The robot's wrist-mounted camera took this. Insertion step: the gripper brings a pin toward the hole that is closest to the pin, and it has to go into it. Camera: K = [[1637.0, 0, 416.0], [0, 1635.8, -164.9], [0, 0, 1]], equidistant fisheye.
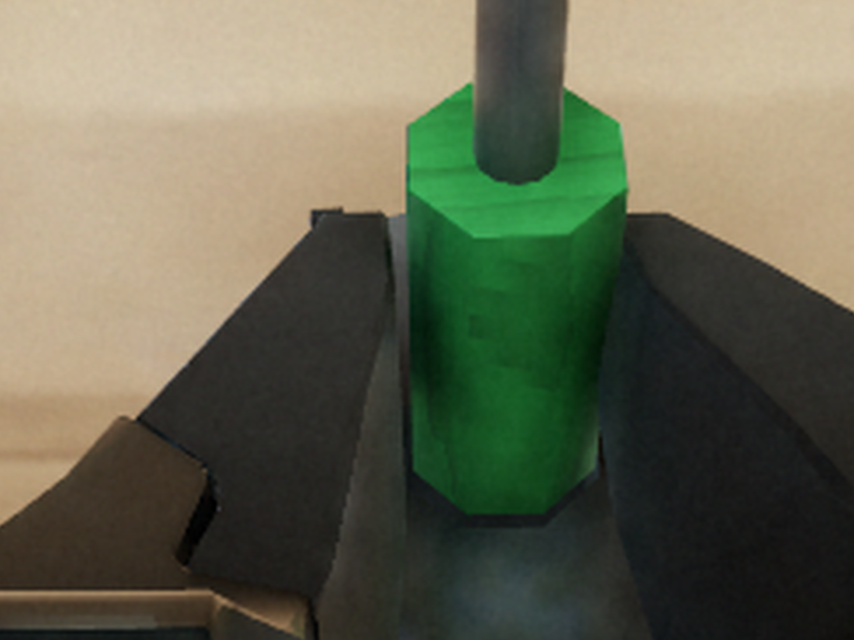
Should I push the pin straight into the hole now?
Yes. It's lined up and straight, so guide it straight in.
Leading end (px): (503, 441)
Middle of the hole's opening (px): (498, 442)
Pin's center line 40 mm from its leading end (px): (521, 37)

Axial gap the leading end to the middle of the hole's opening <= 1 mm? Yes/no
Yes
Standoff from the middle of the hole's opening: 0.6 mm
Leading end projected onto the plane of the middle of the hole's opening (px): (502, 445)
